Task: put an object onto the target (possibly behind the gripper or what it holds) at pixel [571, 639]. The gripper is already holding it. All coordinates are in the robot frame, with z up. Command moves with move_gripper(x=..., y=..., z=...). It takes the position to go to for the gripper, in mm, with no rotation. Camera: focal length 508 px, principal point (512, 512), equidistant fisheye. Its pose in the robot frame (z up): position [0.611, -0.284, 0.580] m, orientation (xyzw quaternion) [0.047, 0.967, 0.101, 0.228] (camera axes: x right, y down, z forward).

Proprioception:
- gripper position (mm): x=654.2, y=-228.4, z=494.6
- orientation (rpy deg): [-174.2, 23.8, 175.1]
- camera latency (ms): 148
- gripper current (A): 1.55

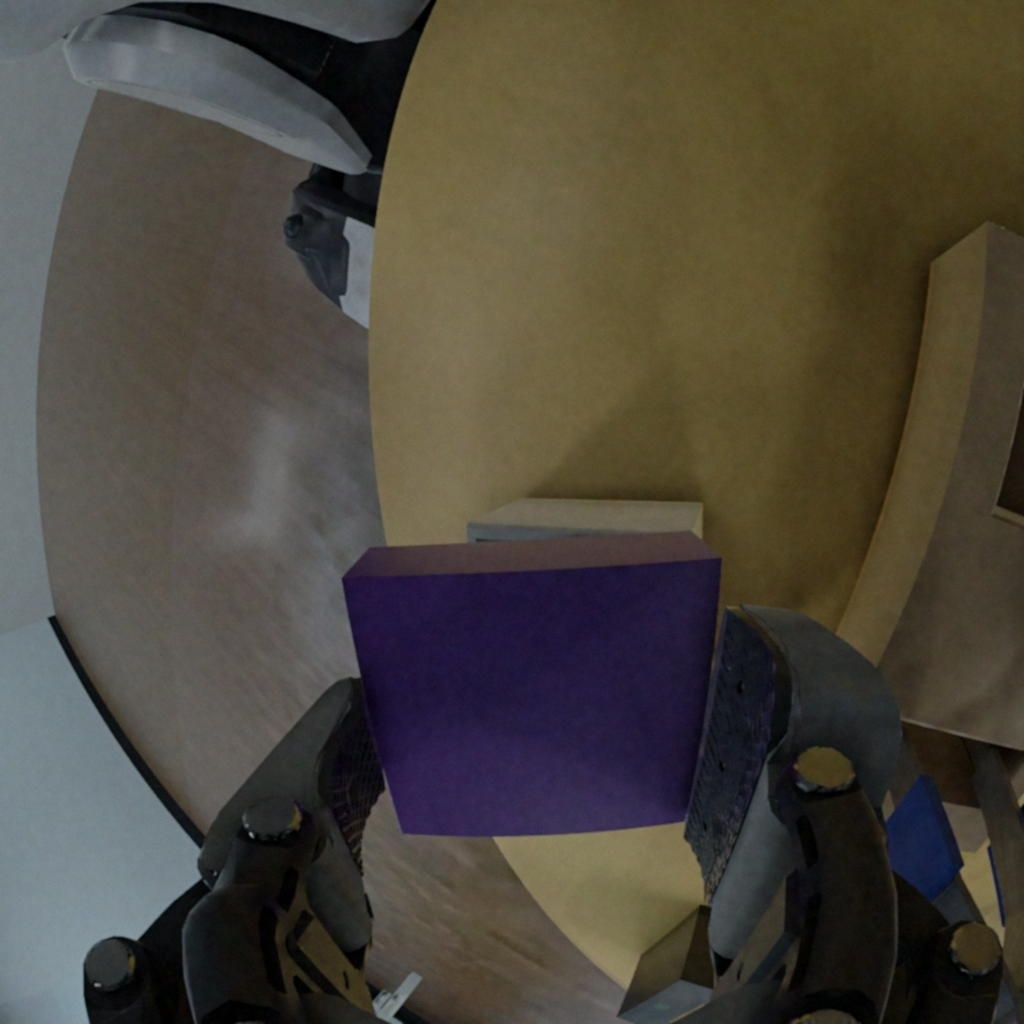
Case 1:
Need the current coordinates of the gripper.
x=654.2, y=-228.4, z=494.6
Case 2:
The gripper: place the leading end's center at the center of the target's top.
move_gripper(x=653.8, y=-228.6, z=473.4)
